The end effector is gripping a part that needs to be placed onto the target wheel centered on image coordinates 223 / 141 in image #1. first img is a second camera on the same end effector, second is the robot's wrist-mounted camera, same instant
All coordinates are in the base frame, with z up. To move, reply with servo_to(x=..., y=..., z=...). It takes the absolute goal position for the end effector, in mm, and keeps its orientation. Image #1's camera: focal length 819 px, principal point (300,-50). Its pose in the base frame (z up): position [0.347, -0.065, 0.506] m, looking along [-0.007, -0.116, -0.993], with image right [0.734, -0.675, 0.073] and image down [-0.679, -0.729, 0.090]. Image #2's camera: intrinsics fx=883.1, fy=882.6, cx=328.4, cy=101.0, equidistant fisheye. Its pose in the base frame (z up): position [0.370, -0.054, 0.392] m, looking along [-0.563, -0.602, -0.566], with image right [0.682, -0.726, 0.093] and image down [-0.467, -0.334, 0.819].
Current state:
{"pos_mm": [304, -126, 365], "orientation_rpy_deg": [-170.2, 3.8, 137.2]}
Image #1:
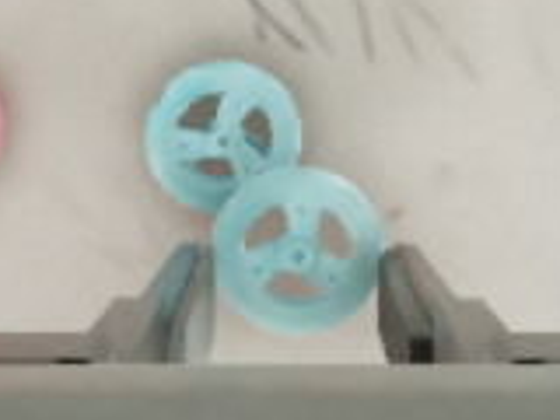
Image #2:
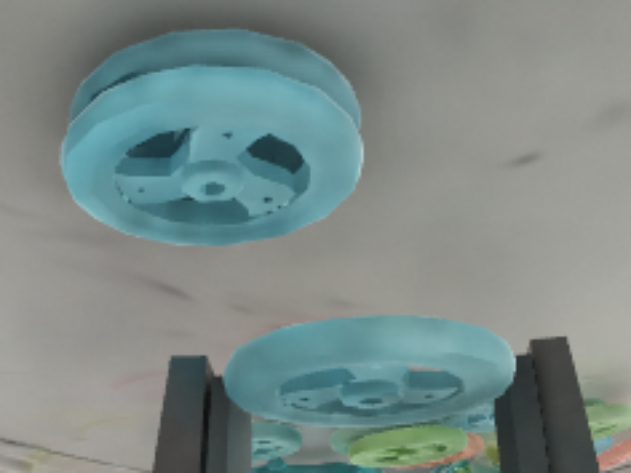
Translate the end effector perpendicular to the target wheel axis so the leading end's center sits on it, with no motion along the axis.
servo_to(x=304, y=-106, z=365)
